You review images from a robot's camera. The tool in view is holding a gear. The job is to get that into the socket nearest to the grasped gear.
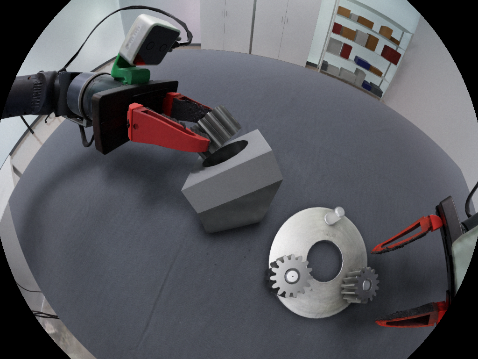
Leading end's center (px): (222, 142)
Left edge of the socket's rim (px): (201, 164)
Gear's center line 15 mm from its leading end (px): (210, 129)
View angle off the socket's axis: 75 degrees
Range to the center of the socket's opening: 14.8 cm
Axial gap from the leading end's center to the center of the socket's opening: 9.0 mm
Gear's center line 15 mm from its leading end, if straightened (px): (214, 127)
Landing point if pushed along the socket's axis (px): (227, 151)
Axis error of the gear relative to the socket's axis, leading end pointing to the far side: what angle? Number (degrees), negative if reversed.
-8
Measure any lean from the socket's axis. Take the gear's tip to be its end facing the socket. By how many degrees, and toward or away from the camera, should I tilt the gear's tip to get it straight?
8 degrees, away from the camera.
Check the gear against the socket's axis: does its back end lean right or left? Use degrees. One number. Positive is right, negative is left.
-13
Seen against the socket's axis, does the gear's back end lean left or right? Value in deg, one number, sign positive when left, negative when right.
13
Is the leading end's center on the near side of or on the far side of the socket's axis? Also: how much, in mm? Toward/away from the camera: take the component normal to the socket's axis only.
Can't tell exactly from this view: somewhere between 10.0 mm to the near side and 4.0 mm to the far side. A closer look or another angle would help.
